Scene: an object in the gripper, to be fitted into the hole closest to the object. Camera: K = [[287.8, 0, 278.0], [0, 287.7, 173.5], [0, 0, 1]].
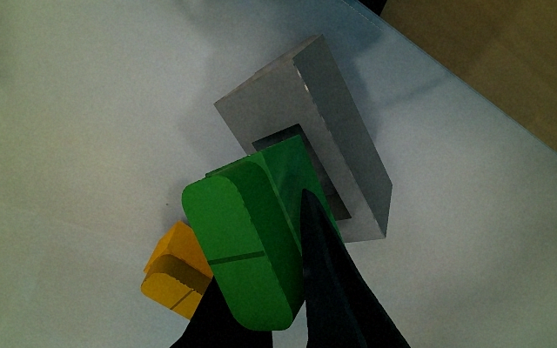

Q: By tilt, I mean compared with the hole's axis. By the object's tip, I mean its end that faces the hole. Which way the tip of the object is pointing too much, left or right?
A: It points too much to the right.
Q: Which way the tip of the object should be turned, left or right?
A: It should be turned to the left.
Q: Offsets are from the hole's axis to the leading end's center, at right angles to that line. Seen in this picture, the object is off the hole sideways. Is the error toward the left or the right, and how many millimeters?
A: Toward the right, 2.3 mm
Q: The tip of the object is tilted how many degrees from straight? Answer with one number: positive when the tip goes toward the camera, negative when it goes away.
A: -14°
